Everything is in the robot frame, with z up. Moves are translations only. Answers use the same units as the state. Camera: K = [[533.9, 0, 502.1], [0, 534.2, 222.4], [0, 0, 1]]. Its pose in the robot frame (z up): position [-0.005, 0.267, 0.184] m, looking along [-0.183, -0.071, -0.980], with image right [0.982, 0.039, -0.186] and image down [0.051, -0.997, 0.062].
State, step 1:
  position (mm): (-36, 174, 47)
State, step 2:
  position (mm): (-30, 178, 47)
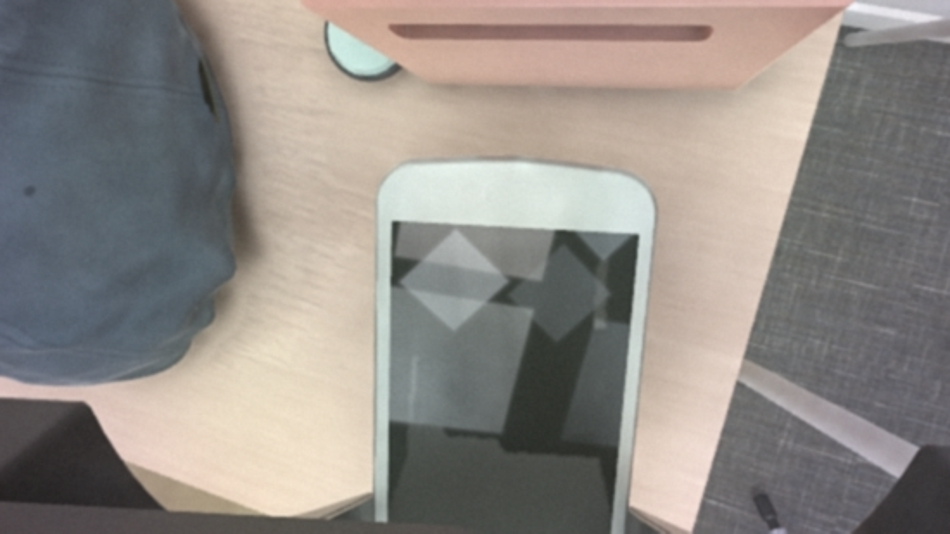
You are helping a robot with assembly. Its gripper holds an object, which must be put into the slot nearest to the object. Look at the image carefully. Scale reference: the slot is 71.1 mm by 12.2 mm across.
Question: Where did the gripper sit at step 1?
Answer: (-36, 174, 47)
